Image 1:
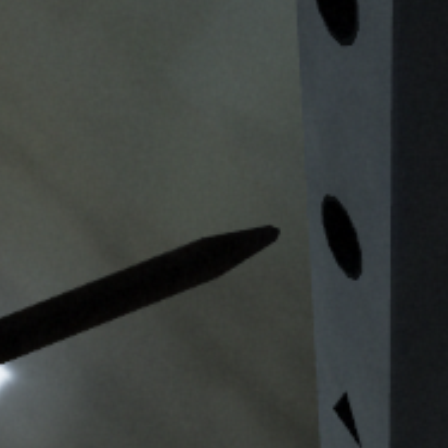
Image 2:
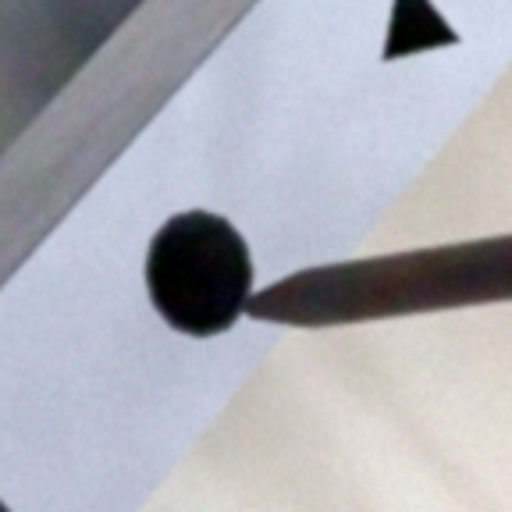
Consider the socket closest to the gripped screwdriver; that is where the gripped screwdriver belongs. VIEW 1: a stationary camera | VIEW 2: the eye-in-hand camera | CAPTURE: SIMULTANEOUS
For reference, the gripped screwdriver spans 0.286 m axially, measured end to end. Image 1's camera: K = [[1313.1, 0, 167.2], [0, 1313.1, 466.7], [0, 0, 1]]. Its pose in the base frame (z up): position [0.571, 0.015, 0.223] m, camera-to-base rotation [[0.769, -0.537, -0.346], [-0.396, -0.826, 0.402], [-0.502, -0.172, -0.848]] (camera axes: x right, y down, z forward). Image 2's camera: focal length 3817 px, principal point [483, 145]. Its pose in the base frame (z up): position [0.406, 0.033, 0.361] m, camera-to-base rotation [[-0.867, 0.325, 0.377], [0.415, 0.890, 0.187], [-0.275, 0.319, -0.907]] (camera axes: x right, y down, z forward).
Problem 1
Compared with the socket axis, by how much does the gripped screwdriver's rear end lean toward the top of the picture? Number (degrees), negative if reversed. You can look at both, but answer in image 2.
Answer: 0.8
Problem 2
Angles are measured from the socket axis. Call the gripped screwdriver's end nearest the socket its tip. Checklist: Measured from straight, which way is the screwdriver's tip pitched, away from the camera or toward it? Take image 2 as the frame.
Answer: The tip is pitched 3.2° toward the camera.
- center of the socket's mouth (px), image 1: [341, 237]
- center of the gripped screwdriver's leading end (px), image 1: [281, 229]
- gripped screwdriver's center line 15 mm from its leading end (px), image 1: [163, 276]
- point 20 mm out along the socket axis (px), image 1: [185, 295]
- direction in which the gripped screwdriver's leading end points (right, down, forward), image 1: [0.92, -0.38, 0.10]
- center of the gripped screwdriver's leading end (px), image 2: [246, 308]
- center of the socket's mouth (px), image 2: [199, 273]
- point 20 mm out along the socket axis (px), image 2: [335, 253]
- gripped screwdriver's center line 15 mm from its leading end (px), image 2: [359, 290]
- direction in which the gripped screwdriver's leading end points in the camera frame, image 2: [-0.63, 0.12, 0.77]
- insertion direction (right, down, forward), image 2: [-0.59, 0.11, 0.80]
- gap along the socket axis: 6 mm
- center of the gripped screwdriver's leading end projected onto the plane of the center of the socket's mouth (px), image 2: [204, 314]
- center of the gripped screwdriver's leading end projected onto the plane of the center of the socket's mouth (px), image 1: [330, 211]
